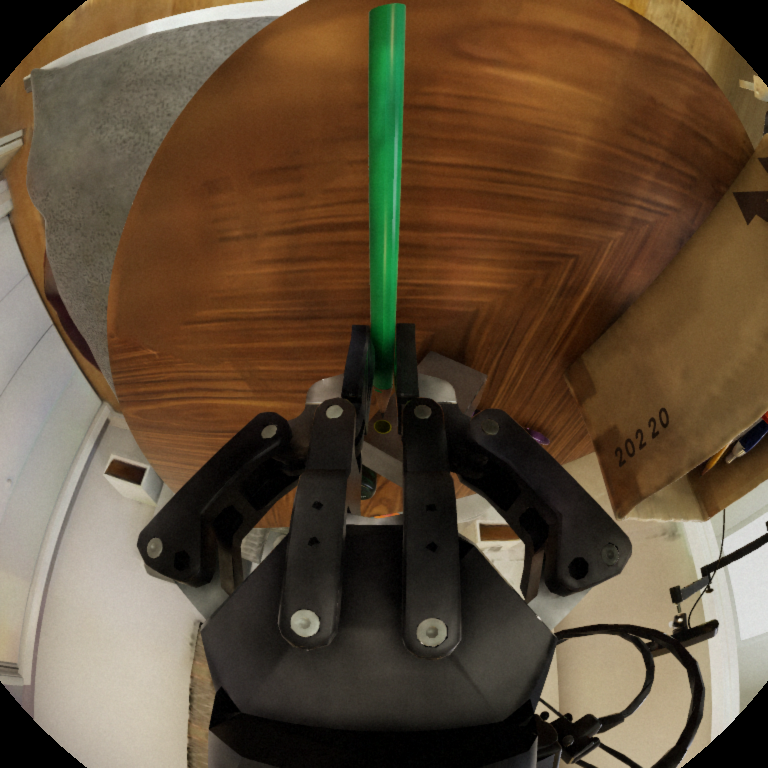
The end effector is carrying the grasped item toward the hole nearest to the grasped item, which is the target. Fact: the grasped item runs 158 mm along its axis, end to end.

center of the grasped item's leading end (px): [382, 418]
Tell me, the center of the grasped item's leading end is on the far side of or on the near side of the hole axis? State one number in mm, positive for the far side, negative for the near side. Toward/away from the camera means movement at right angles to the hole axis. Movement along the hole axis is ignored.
3.6
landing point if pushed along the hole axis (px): [382, 420]
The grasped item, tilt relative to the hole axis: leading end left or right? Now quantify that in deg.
0 degrees
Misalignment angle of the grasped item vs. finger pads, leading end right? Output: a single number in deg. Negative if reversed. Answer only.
-3
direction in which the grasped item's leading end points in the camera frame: [-0.01, 0.68, 0.73]
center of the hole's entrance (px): [382, 426]
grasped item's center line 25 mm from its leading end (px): [383, 382]
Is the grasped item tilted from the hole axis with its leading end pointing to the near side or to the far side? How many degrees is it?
0 degrees
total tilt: 1 degree
